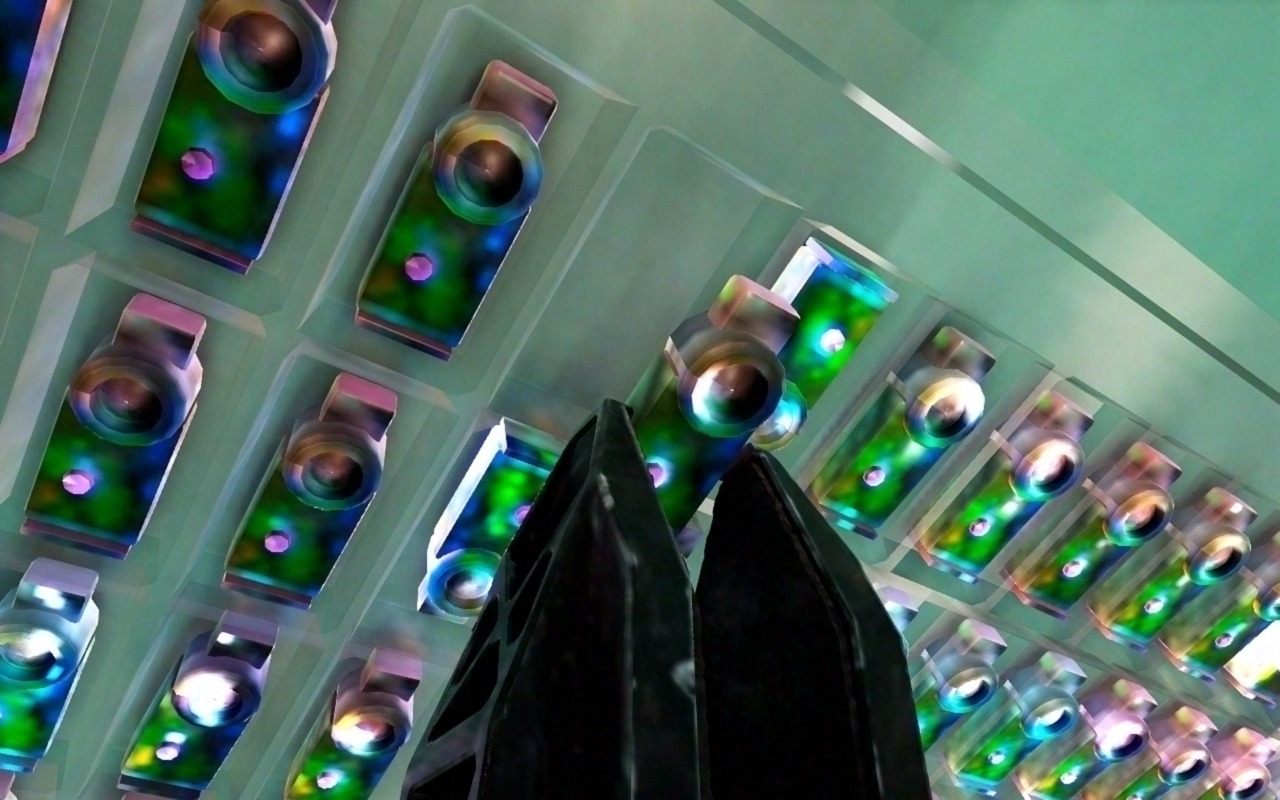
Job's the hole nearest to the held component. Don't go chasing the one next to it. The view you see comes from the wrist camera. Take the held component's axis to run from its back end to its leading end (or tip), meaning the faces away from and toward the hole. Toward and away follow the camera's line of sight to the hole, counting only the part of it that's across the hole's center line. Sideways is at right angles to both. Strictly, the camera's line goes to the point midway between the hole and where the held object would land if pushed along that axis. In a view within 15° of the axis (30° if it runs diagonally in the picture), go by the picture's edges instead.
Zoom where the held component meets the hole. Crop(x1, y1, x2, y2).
crop(280, 0, 990, 710)
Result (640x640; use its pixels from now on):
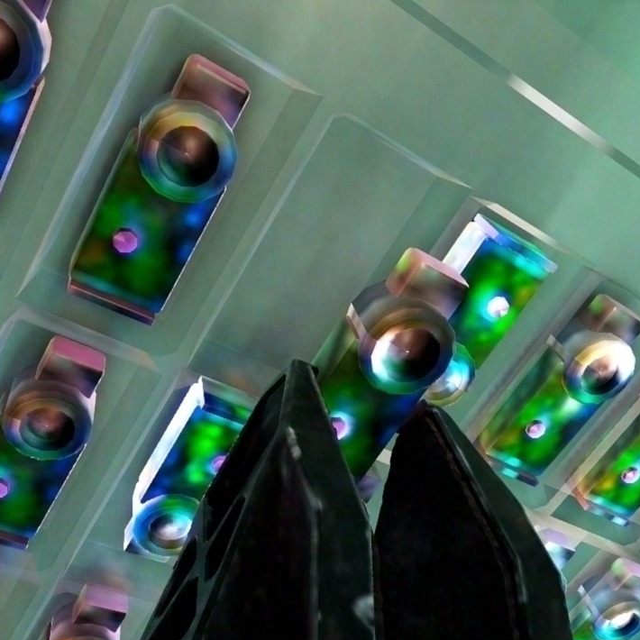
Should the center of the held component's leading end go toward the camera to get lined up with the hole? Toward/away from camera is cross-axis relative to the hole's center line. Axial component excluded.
Yes
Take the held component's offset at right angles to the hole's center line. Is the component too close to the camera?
No.
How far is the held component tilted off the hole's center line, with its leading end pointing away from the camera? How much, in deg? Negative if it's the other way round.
0
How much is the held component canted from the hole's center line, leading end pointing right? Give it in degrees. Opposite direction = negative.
0
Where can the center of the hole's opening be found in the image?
(326, 280)
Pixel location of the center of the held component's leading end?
(362, 361)
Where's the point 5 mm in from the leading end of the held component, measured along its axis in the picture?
(372, 381)
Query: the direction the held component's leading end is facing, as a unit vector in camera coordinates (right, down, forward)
[-0.20, -0.50, 0.84]
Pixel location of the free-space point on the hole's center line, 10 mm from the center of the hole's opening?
(341, 313)
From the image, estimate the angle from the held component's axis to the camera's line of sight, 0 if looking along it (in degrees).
34°
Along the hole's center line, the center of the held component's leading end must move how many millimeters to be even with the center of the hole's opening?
10.0 mm
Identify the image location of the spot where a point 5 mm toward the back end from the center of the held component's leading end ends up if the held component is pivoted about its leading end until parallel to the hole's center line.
(372, 381)
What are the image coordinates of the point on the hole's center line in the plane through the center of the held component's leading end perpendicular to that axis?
(341, 313)
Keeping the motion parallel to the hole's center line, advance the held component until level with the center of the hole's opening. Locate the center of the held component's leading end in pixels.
(345, 325)
